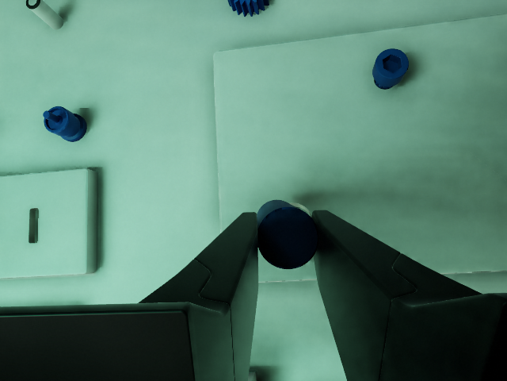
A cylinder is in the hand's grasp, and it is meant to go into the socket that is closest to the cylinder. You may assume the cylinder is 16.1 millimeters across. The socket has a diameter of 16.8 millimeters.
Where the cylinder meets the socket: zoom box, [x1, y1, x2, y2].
[210, 160, 340, 290]
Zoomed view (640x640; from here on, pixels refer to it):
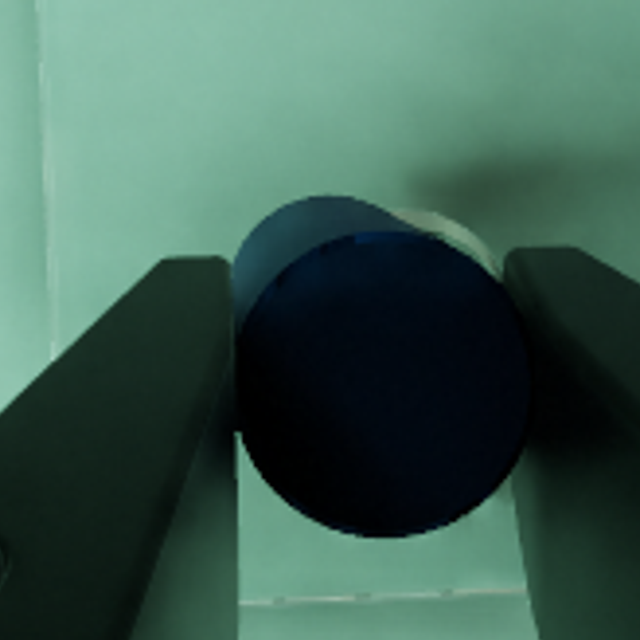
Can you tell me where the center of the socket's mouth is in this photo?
(407, 310)
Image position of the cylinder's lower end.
(329, 298)
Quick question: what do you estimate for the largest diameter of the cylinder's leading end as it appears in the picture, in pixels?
208
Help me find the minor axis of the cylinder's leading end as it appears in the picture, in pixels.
205
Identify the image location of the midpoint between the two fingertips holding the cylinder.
(339, 338)
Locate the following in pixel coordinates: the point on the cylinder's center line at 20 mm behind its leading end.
(347, 326)
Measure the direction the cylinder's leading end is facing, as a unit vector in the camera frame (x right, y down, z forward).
[0.00, -0.02, 1.00]
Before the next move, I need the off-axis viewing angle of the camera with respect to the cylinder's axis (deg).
6
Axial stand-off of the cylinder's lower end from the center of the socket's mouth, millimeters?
Can't tell exactly when looking along the axis: roughly 0 to 17 mm. A side view would help.
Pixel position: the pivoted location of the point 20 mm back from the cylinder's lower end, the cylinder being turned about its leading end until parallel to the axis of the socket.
(304, 277)
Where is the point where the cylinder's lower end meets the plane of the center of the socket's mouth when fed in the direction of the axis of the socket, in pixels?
(343, 310)
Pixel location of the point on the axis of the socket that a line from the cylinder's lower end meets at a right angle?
(398, 298)
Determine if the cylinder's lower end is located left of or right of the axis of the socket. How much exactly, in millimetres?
5.4 mm left
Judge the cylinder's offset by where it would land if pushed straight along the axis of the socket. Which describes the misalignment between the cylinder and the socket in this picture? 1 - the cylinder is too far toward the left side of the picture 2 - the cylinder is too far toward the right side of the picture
1
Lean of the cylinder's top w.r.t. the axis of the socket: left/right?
Right
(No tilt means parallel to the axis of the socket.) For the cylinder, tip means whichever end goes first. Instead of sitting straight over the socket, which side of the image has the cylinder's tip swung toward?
Left
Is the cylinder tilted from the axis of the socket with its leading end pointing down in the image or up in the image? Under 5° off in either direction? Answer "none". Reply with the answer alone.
Up
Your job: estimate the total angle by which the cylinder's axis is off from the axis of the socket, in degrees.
13
